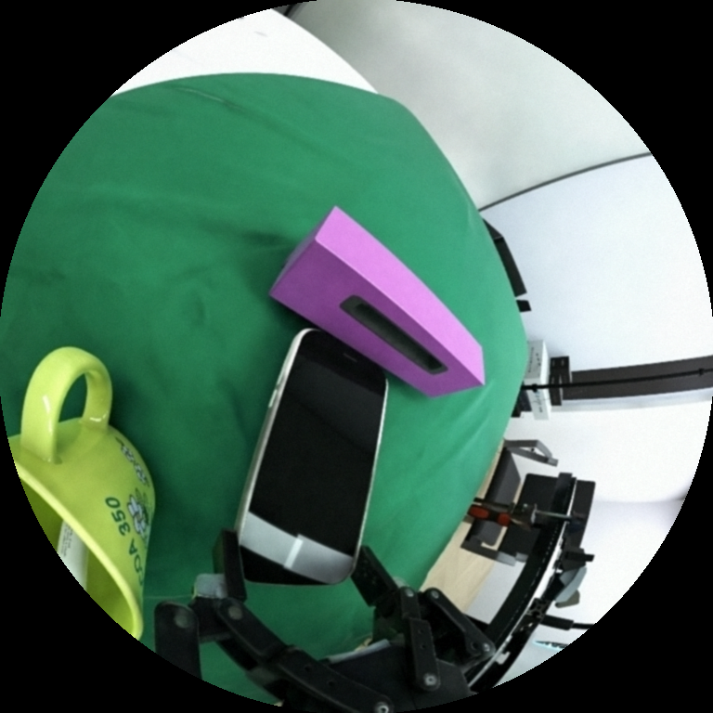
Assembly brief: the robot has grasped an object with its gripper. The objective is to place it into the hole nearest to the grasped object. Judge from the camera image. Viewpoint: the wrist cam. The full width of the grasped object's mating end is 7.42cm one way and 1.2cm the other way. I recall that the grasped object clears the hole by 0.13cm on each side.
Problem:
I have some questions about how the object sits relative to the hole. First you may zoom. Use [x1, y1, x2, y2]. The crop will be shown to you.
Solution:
[150, 230, 590, 670]
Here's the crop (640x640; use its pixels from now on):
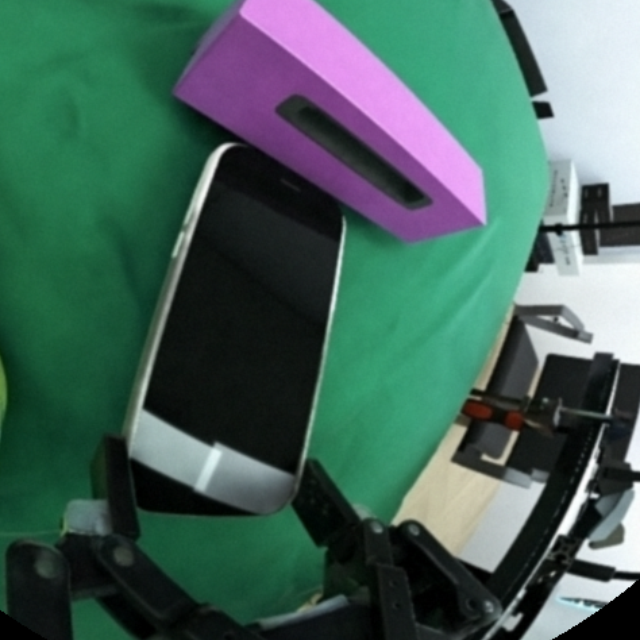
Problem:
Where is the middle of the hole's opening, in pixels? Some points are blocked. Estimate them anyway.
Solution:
[365, 162]
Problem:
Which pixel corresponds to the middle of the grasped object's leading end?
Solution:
[286, 175]
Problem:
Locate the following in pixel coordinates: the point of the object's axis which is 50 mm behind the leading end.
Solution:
[260, 278]
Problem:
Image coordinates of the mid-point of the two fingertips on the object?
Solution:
[208, 449]
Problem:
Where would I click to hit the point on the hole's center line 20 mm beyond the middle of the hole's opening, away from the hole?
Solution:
[360, 203]
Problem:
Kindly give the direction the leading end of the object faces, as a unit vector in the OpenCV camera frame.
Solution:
[0.19, -0.84, 0.52]
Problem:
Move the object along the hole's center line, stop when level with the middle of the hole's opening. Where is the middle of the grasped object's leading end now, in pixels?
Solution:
[287, 171]
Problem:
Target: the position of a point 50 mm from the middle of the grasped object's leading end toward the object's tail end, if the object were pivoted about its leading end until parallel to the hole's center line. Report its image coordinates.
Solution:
[261, 279]
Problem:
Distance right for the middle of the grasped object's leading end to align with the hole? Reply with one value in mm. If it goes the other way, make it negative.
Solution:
33.0
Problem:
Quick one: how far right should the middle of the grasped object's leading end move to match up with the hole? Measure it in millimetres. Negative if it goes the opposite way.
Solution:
33.0
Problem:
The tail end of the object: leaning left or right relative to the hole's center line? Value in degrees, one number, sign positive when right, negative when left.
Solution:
-0.2
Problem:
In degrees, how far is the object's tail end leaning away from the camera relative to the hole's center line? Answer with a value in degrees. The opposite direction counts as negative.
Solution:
-0.4
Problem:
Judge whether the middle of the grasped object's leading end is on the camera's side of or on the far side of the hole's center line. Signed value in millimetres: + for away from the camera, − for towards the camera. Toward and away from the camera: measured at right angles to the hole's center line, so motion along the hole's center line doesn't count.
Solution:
17.9
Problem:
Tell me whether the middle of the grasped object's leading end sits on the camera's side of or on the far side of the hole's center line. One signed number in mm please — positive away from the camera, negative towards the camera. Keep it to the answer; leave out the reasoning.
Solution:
17.9
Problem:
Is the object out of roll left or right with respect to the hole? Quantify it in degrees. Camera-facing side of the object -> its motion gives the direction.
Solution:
left, 1.3°
